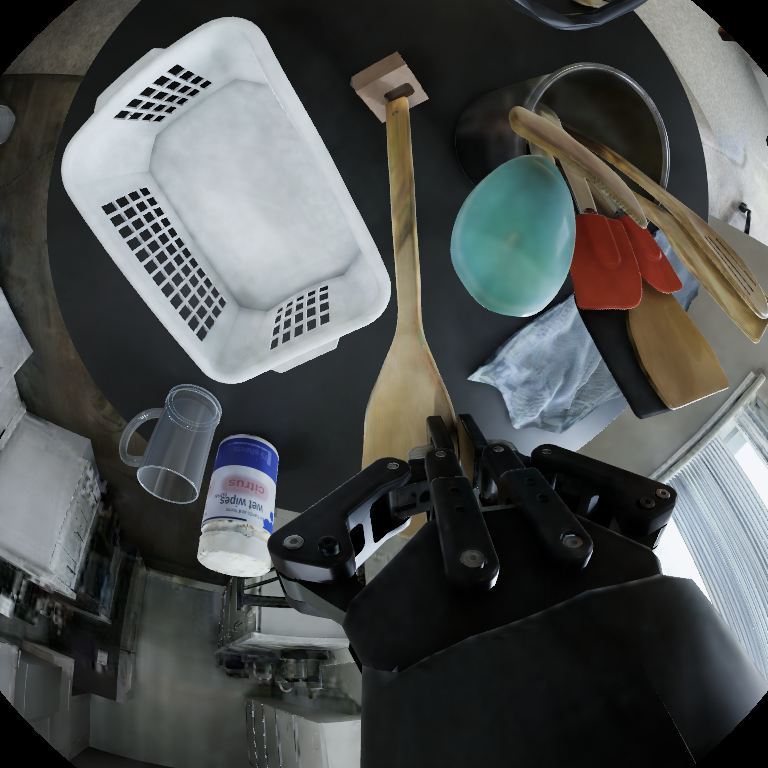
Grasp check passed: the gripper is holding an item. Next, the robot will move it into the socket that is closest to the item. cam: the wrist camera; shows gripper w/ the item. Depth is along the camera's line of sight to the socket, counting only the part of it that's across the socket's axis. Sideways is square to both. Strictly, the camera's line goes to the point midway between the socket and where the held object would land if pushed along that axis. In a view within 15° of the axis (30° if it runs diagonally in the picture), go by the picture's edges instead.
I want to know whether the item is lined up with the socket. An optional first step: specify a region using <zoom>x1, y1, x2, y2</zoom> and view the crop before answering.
<zoom>340, 60, 440, 160</zoom>
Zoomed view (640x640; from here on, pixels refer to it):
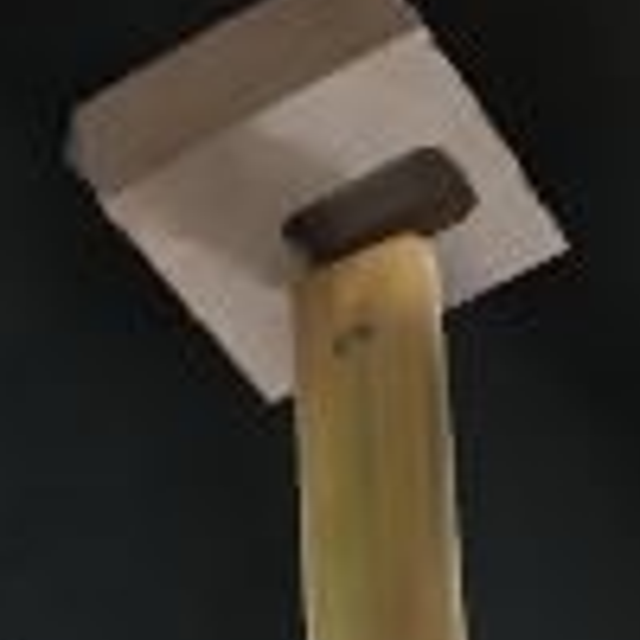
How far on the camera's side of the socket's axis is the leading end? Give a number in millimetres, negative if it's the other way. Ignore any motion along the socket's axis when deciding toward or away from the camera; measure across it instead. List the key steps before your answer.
Leading end at [361, 266], socket at [380, 215]
Gap along the axis ≈ 1.8 mm
Pushed straight in, it lands at [359, 260]
Its miss has a component of 35.1 px farther from the camera
Scale that way ≈ 6.53 px/mm
Offset = 35.1 / 6.53 = 5.4 mm
Answer: -5.4
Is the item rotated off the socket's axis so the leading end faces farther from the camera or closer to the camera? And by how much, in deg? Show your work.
Leading end at [361, 266]
50 mm back along its center line: [376, 514]
If it were straight, that would be at [443, 449]
The difference has a component of 44.9 px farther from the camera
At about 7.05 px/mm, that's 44.9 / 7.05 = 6.4 mm
Its rear end leans asin(6.4 / 50) = 7° that way, so its leading end points closer to the camera
Answer: closer, 7°
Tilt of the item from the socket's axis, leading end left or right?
right
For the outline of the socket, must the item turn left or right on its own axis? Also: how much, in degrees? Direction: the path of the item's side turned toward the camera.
right, 1°
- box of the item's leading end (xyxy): [289, 227, 433, 305]
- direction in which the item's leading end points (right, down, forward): [-0.01, -1.00, 0.09]
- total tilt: 14°
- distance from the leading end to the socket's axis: 7.3 mm
